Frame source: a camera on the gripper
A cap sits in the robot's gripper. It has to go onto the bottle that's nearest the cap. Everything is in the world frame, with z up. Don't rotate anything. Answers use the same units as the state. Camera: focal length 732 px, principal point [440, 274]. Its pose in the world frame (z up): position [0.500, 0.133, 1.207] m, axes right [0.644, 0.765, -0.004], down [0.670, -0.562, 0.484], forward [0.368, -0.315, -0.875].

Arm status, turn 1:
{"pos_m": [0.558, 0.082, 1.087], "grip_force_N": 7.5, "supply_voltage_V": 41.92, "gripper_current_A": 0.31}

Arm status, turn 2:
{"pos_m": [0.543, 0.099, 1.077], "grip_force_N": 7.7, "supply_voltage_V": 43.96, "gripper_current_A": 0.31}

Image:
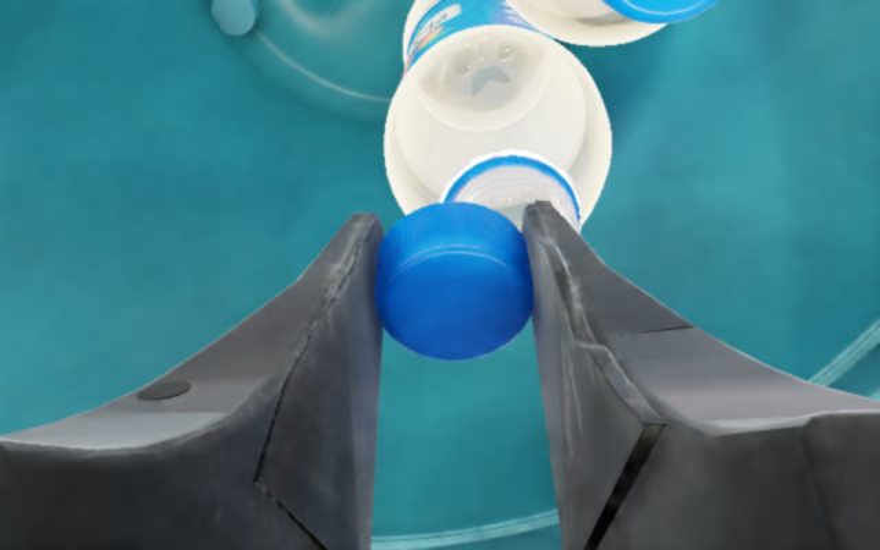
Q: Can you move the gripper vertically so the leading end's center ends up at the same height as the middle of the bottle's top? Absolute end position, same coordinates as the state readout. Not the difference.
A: [0.543, 0.099, 1.073]
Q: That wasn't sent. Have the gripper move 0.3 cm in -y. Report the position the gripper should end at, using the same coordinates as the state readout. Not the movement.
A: [0.543, 0.096, 1.077]
